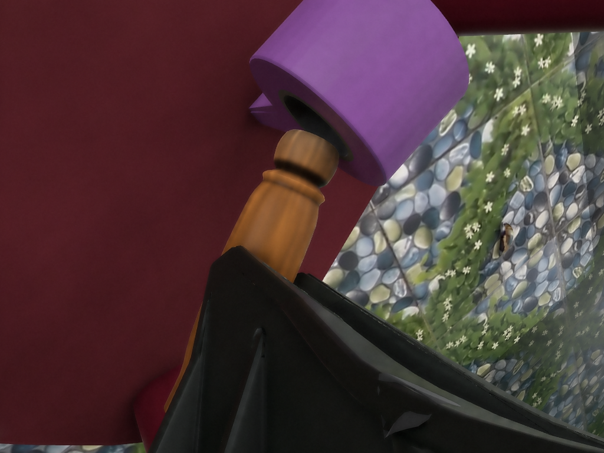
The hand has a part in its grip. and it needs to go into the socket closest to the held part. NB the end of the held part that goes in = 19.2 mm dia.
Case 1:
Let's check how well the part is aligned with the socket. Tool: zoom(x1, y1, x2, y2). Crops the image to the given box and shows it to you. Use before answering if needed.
zoom(150, 30, 420, 300)
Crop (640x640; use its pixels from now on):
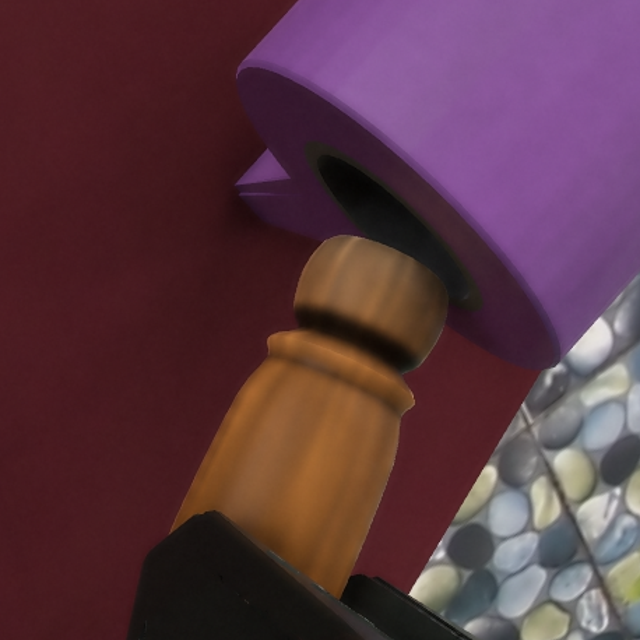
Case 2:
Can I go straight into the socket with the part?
Not yet. Swing the part's back end 17 degrees to the left and 7 degrees further from the camera, pivoting on its leading end. Shift the part 2.4 mm to the left and 4.7 mm nearer to the camera. Then guide it straight in.
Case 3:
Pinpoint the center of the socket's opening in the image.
(392, 229)
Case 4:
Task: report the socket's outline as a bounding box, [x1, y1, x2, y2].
[316, 154, 469, 300]
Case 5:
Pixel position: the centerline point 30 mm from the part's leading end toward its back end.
(288, 488)
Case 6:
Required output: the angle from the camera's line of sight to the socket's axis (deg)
77 degrees
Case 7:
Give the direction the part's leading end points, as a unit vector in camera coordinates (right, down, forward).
[0.40, -0.91, 0.11]
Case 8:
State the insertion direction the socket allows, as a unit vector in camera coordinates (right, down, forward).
[0.67, -0.75, 0.04]
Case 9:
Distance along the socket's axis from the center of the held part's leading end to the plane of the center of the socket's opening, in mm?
2.3 mm
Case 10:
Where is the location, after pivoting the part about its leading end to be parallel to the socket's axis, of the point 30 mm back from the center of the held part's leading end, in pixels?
(224, 447)
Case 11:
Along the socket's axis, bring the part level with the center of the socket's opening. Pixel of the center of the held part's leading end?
(401, 250)
